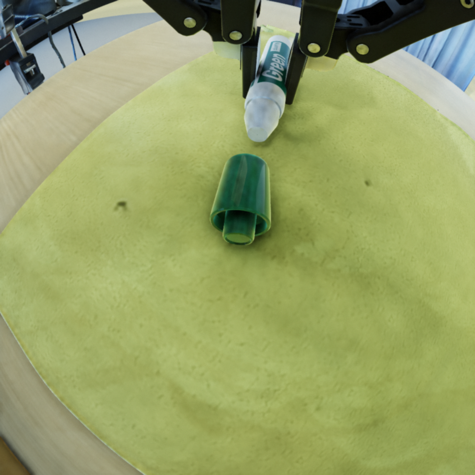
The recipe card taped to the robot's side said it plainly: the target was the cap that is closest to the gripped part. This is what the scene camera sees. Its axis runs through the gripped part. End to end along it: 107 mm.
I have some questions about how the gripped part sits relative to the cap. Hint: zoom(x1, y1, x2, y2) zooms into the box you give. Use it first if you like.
zoom(180, 70, 310, 200)
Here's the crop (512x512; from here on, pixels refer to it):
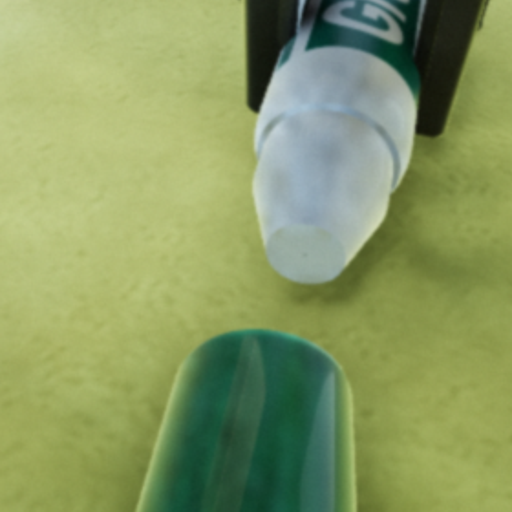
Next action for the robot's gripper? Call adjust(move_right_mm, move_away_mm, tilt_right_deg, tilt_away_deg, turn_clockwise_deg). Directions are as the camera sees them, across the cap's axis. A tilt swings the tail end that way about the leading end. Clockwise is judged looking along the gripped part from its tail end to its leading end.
adjust(-2.5, 3.7, -5, 1, 0)
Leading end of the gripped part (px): (305, 254)
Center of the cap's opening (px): (263, 388)
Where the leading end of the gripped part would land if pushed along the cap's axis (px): (294, 364)
